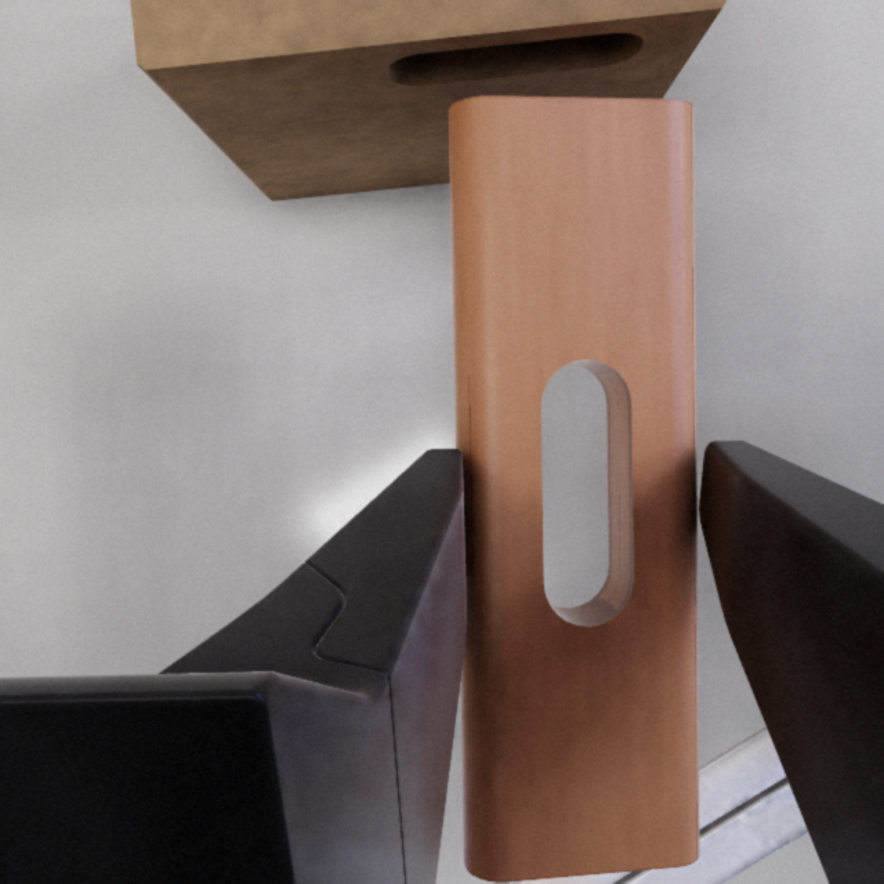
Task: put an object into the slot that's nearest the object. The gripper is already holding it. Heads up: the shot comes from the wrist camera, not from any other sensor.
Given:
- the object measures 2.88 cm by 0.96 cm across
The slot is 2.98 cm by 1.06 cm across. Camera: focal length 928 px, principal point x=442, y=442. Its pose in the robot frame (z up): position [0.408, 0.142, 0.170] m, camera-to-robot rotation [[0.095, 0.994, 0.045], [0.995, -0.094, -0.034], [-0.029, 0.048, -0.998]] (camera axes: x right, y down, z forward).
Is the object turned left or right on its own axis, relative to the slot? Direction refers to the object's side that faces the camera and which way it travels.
Right
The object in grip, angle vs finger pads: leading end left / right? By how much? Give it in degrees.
Right, 0.5 deg
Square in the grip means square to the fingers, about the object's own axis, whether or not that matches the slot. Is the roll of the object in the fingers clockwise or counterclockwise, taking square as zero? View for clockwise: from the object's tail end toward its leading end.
Clockwise
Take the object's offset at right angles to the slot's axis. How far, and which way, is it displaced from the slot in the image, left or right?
6 mm right
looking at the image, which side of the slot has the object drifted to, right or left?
right
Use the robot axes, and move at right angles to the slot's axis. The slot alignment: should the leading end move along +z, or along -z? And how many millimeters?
0 mm
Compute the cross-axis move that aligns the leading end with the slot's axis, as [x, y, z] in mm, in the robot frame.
[0.0, -6.1, -0.4]
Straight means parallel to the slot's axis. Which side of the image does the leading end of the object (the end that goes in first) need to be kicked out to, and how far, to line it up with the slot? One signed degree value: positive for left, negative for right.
4.3°
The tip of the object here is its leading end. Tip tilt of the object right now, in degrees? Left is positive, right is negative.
-4.3°
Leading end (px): x=571, y=110
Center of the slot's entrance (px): x=514, y=60
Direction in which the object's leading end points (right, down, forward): [-0.02, -1.00, -0.05]
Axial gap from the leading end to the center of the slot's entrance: 7 mm
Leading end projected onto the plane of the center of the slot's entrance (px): x=566, y=53
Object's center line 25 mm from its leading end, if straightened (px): x=590, y=324
